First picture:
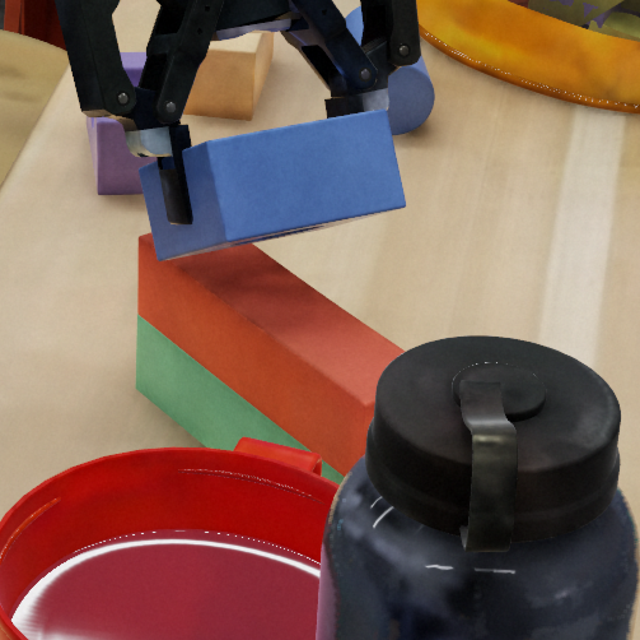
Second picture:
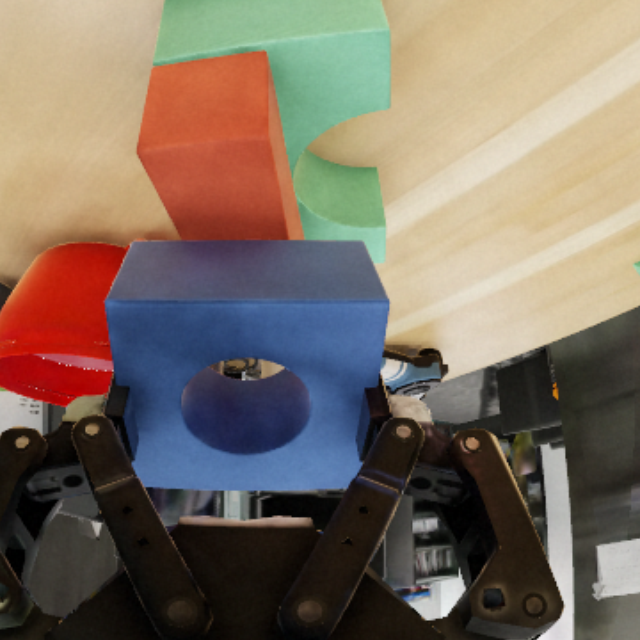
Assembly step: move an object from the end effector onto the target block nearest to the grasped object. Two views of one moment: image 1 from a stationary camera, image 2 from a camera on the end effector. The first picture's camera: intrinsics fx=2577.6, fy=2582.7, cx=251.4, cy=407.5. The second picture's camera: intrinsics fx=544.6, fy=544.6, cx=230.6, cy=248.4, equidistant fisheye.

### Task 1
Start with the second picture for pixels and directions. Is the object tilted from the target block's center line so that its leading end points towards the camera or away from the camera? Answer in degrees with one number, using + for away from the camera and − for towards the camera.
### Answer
34

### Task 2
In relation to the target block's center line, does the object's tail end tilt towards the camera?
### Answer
Yes

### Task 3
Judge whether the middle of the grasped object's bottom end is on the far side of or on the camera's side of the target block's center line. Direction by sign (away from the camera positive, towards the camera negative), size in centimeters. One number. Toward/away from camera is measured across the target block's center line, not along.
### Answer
-0.54

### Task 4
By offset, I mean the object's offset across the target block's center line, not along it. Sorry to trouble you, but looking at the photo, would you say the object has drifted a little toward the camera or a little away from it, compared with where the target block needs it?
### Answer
toward

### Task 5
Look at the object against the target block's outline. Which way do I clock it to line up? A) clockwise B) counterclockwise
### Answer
B

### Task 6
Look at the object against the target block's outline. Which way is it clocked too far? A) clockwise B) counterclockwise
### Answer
A
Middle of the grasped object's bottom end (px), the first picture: [279, 235]
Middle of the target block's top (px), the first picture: [283, 303]
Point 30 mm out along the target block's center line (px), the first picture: [287, 236]
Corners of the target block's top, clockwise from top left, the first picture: [135, 235], [211, 211], [444, 376], [364, 406]
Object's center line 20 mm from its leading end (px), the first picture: [269, 184]
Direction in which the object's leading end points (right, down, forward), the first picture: [0.20, 0.98, 0.04]
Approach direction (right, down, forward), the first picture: [-0.04, 0.84, 0.55]
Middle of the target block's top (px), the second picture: [249, 274]
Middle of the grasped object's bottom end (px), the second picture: [248, 337]
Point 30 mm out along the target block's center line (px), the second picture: [249, 348]
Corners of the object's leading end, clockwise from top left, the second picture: [129, 239], [365, 238], [344, 414], [152, 414]
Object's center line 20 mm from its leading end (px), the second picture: [247, 373]
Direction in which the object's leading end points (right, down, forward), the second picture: [0.03, -0.43, 0.90]
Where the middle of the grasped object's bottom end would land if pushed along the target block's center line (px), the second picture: [248, 267]
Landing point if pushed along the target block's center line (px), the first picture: [276, 296]

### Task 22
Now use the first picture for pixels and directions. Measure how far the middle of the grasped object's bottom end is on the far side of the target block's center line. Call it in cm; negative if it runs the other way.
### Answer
0.45

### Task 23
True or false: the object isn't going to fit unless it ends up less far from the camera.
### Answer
True
